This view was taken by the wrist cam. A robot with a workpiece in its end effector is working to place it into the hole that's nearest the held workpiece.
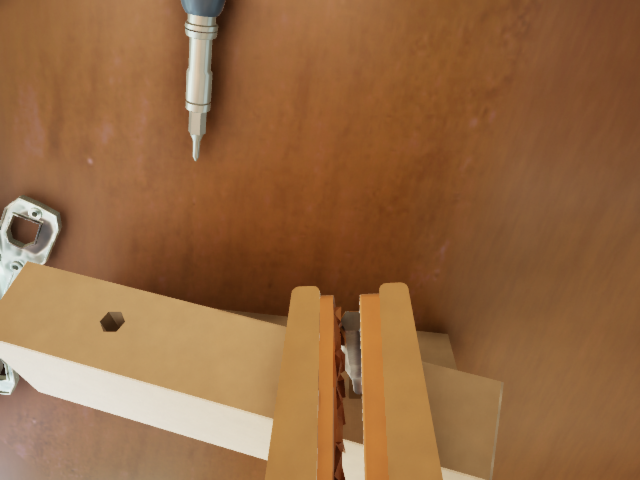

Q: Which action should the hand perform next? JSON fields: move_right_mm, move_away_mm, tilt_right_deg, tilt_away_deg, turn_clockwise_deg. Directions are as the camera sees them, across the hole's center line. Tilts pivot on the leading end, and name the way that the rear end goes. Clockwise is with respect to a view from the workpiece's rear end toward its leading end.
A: {"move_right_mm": -0.6, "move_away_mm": 2.9, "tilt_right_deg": 4, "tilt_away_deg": 0, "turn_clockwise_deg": 0}

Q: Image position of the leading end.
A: [359, 389]

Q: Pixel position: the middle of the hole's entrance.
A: [356, 387]

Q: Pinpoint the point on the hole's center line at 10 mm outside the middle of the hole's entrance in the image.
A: [357, 367]

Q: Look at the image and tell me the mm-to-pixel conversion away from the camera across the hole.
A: 4.7

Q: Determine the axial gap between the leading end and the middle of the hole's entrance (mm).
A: 6.0 mm

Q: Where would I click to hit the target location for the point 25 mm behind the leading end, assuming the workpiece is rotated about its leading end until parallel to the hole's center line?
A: [362, 331]

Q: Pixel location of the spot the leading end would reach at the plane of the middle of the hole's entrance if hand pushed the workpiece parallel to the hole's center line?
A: [358, 400]
